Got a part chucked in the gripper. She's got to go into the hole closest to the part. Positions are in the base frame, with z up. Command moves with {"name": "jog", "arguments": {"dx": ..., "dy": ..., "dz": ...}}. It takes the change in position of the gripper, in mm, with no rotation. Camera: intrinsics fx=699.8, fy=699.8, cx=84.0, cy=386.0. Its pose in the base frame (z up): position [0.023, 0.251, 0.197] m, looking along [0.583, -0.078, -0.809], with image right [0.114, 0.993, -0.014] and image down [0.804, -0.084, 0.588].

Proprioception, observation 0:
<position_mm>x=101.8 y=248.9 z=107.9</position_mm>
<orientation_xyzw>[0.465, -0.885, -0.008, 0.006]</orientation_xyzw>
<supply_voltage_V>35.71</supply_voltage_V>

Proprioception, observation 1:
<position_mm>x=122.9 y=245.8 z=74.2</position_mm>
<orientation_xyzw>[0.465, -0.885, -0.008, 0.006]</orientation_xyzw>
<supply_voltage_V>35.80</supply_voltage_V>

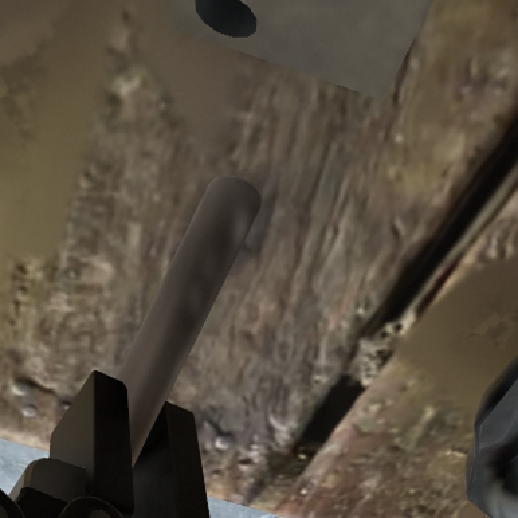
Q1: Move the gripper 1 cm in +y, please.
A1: {"name": "jog", "arguments": {"dx": 0.0, "dy": 10.0, "dz": 0.0}}
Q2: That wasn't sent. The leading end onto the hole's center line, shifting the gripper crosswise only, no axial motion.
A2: {"name": "jog", "arguments": {"dx": -12.2, "dy": -14.6, "dz": 2.5}}
